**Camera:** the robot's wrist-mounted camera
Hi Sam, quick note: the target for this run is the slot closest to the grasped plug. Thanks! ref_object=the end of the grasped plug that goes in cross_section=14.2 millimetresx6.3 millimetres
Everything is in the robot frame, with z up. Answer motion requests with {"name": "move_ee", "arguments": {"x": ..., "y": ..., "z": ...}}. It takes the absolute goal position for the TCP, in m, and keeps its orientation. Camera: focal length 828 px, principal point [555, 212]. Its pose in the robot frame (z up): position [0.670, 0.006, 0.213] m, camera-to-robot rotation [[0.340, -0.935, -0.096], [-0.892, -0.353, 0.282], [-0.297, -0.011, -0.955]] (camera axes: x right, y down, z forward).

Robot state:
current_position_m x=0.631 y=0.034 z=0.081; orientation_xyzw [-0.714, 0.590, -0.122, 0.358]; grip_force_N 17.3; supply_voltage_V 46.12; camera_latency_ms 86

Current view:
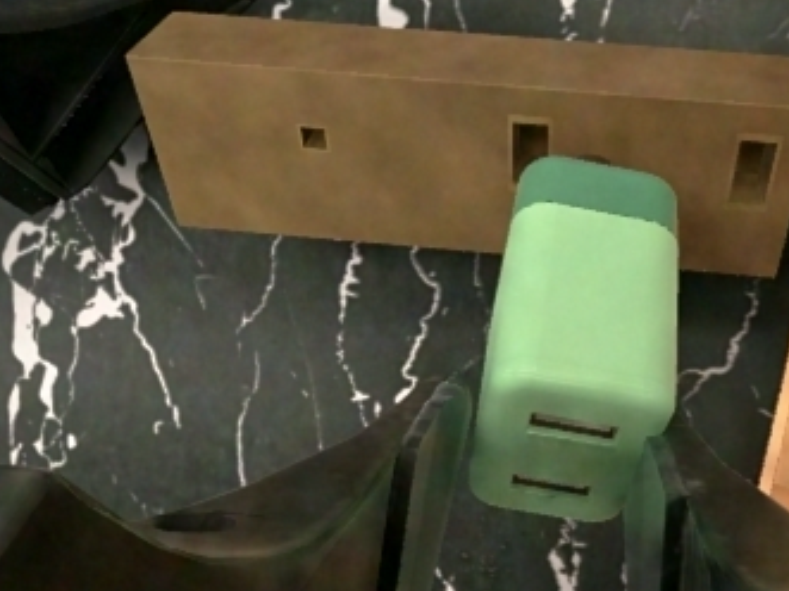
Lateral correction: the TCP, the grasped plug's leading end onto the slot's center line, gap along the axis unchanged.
{"name": "move_ee", "arguments": {"x": 0.630, "y": 0.045, "z": 0.085}}
